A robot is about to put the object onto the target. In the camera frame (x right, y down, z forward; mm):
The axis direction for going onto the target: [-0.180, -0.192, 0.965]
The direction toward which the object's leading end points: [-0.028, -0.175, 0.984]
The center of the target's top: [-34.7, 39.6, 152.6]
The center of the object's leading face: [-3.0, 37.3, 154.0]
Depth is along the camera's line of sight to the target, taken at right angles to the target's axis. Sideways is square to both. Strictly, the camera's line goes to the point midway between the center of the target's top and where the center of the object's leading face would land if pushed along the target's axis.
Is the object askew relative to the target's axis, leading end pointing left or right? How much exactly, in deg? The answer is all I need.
right, 9°
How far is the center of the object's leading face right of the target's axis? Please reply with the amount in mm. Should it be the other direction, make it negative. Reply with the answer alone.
+31.6
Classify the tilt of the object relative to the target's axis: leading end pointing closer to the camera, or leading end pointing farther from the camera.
farther
